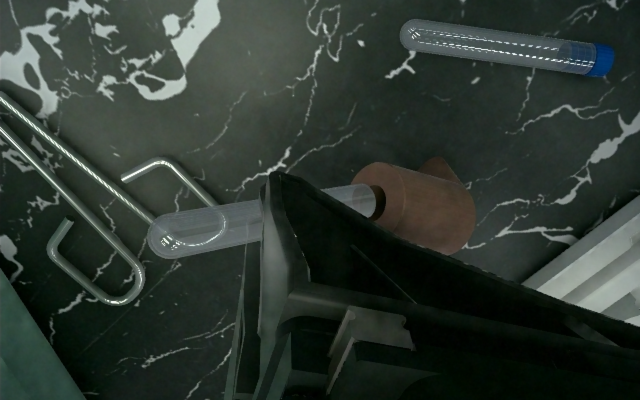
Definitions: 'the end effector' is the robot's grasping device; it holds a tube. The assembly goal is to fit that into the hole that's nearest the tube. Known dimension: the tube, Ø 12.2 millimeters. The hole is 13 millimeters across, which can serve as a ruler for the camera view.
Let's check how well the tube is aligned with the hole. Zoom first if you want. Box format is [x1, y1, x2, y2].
[320, 140, 420, 240]
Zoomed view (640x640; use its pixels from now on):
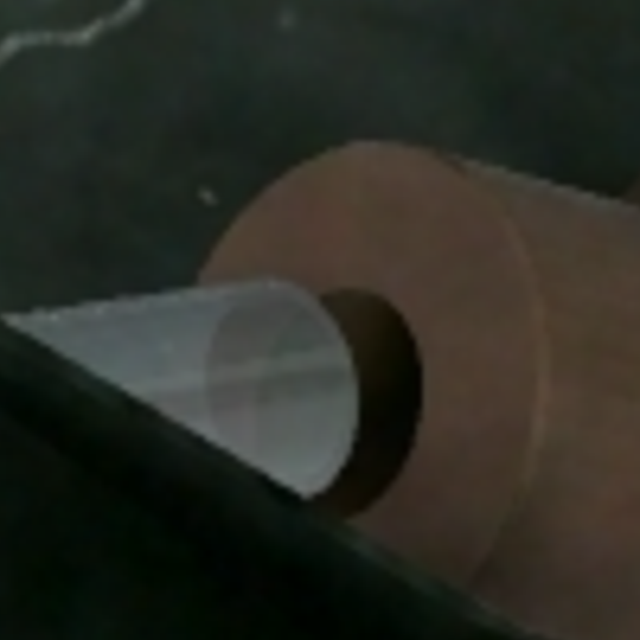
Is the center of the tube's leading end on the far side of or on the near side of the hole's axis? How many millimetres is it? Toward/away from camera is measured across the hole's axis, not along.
0.4 mm to the far side
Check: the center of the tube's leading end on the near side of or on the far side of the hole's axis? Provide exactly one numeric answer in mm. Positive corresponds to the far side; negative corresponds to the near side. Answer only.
+0.4
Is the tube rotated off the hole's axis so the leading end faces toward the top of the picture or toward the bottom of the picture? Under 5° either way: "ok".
up
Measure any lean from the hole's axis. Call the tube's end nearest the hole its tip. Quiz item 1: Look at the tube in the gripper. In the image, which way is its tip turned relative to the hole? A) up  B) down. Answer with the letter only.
A
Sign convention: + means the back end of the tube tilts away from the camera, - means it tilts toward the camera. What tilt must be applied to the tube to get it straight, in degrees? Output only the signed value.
+4.7
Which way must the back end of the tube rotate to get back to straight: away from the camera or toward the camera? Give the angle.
Away from the camera, 4.7°
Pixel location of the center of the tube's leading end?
[274, 389]
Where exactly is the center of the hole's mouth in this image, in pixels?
[336, 405]
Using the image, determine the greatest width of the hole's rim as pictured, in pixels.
238
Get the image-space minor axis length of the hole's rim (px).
165
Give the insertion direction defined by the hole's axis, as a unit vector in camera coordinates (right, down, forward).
[0.77, 0.15, 0.62]
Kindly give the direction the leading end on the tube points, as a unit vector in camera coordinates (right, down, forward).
[0.75, -0.13, 0.65]
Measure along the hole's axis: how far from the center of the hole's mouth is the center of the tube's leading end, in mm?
4.4 mm
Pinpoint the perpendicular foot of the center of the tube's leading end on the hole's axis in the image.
[278, 393]
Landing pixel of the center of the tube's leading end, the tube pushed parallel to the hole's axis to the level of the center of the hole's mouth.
[331, 401]
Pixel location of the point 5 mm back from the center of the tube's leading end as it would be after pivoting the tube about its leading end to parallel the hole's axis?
[206, 375]
